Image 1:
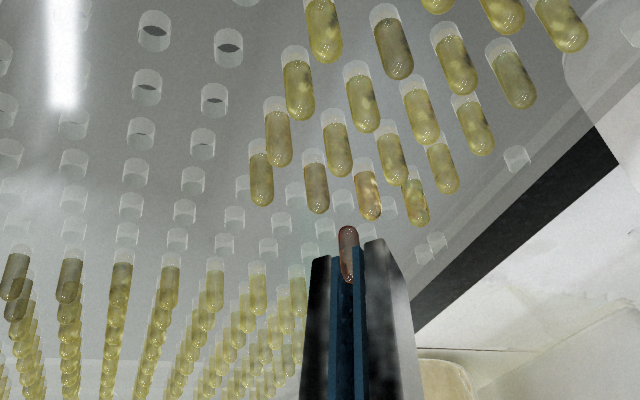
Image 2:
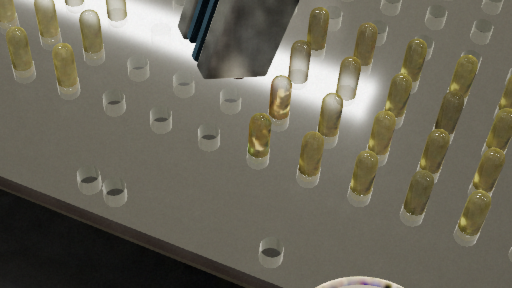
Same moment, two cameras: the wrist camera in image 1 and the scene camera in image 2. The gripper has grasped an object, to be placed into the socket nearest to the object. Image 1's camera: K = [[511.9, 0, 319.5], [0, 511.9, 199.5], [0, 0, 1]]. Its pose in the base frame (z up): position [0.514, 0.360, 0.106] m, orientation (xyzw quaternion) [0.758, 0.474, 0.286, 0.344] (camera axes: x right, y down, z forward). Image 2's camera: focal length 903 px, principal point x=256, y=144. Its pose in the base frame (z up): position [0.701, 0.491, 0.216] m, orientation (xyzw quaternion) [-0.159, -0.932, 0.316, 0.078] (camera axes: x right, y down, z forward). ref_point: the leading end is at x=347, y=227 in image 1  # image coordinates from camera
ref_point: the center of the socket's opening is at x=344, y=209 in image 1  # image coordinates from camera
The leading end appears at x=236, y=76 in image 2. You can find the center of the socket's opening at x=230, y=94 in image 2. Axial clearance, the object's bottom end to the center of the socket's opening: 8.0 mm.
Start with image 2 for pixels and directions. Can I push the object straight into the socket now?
Not yet. Swing the object's tail end 8° left and 4° towards the camera, pivoting on its leading end. Shift the object 1.5 mm left. Then guide it straight in.
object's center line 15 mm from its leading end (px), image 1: x=351, y=268
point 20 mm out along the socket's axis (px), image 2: x=232, y=47
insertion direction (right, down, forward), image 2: [-0.04, 0.61, 0.79]
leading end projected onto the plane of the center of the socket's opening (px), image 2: x=235, y=94
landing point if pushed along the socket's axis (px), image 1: x=343, y=206
